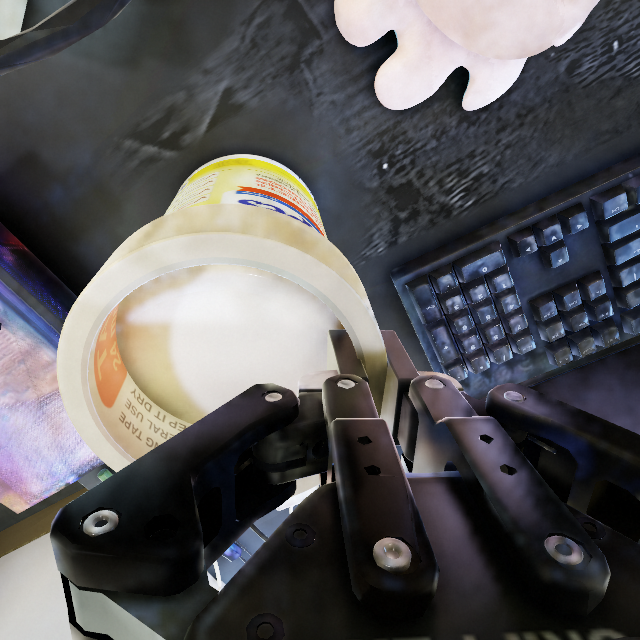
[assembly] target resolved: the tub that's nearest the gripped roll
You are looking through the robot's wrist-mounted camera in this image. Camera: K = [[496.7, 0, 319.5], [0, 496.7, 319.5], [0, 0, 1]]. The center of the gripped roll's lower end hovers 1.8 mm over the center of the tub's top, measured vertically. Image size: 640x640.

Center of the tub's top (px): [227, 401]
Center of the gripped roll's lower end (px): [235, 342]
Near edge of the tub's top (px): [242, 270]
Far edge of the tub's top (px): [216, 501]
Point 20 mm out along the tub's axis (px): [223, 438]
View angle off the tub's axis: 38 degrees
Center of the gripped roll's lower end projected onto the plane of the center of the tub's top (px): [235, 339]
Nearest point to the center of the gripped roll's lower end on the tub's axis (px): [227, 404]

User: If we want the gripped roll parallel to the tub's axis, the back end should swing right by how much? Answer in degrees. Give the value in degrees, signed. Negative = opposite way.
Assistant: 1

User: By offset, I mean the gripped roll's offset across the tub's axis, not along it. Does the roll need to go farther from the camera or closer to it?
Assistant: Farther from the camera, by 27 mm.

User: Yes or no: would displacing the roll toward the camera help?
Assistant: No
